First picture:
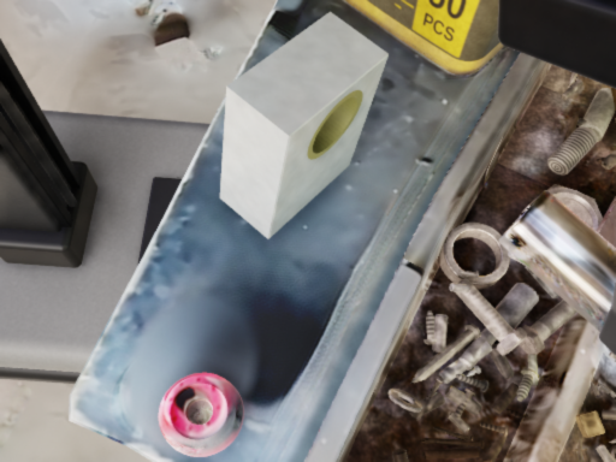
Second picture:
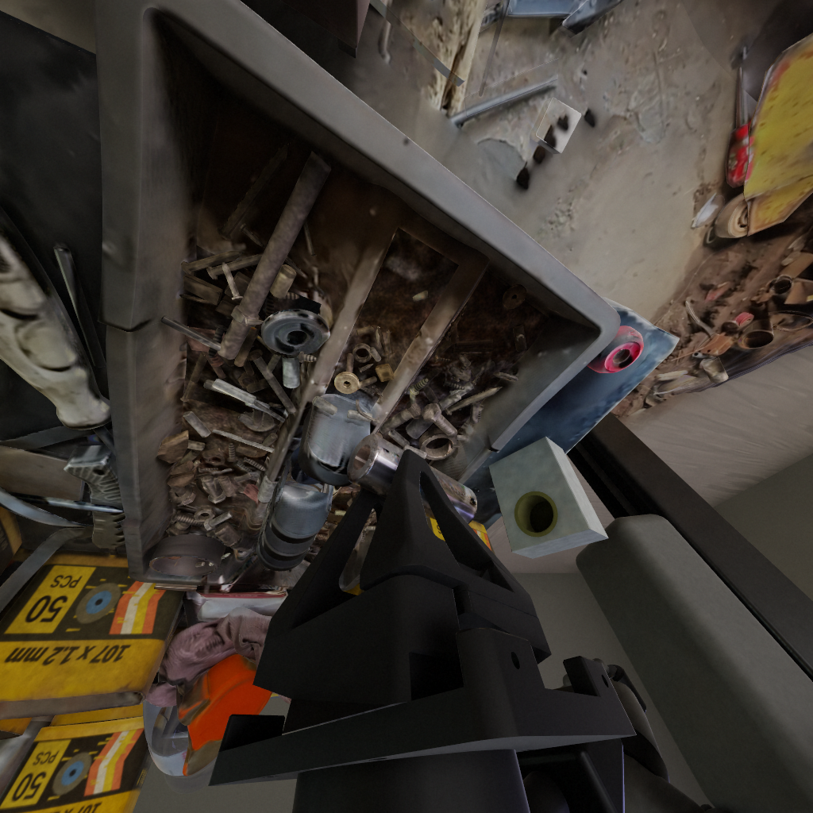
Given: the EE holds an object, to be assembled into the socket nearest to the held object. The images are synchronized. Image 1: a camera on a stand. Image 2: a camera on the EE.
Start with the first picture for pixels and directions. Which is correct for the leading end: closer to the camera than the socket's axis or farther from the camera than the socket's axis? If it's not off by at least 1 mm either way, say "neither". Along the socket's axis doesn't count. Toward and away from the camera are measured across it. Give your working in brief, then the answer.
The first picture: leading end at (521, 215), socket at (335, 125)
The second picture: leading end at (460, 507), socket at (534, 513)
Let g be the gap along the axis, d the offset away from the first picture's camera, and s the offset downward in the first picture
s ≈ -16.8 mm
In the first picture it looks 79.7 mm out along the axis: 0.96 g + 0.29 d + 0.01 s = 79.7
In the second picture it looks 41.1 mm out along the axis: 0.5 g + 0.86 d - 0.13 s = 41.1
Solving: g = 84.3 mm, d = -3.8 mm
Final answer: Closer
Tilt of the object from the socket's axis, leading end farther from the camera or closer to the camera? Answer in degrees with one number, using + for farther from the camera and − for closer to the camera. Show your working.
If it were straight, the object would be seen about 91° from end-on
It's seen about 91° from end-on
Its back end leans 91 - 91 = 0°
Final answer: 0
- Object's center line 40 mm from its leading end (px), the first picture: (603, 284)
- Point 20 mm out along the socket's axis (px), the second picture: (521, 507)
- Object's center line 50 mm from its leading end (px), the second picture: (405, 480)
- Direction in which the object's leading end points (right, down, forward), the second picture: [0.73, 0.49, 0.48]
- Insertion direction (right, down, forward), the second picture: [0.75, 0.44, 0.49]
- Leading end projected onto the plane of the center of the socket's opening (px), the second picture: (528, 533)
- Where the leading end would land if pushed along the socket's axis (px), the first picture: (357, 92)
